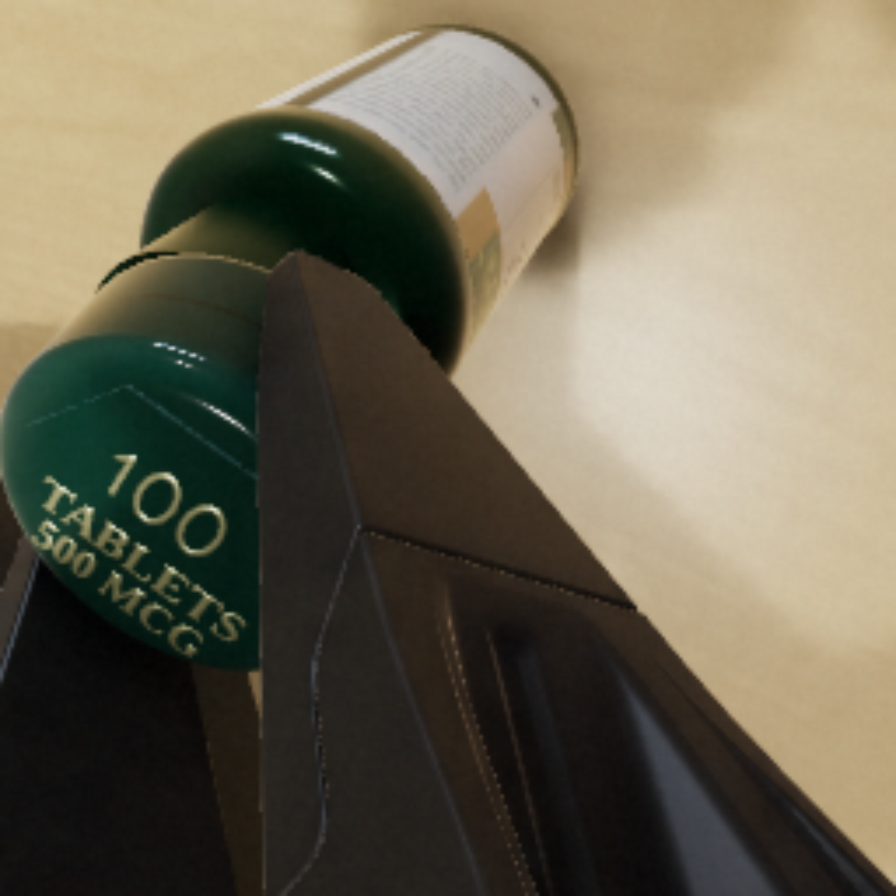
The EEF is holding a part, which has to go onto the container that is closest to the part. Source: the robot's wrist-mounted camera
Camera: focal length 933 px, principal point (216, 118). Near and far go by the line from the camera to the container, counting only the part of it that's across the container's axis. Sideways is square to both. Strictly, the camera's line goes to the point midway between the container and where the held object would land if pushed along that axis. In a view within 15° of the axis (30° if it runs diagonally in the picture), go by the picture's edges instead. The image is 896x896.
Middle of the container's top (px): (188, 372)
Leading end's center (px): (232, 406)
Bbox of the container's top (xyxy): [87, 251, 305, 489]
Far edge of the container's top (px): (125, 432)
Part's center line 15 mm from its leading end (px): (176, 503)
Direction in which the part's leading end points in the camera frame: [0.38, -0.37, 0.85]
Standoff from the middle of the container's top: 4 mm
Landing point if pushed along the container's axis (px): (250, 388)
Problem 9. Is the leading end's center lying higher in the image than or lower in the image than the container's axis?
Lower
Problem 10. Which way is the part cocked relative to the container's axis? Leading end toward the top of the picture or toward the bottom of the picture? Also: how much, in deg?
Up, 11°
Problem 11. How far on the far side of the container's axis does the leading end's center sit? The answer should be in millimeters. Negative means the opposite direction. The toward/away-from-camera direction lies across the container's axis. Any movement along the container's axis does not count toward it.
-6
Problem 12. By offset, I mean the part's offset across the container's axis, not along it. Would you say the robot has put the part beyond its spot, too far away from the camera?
No
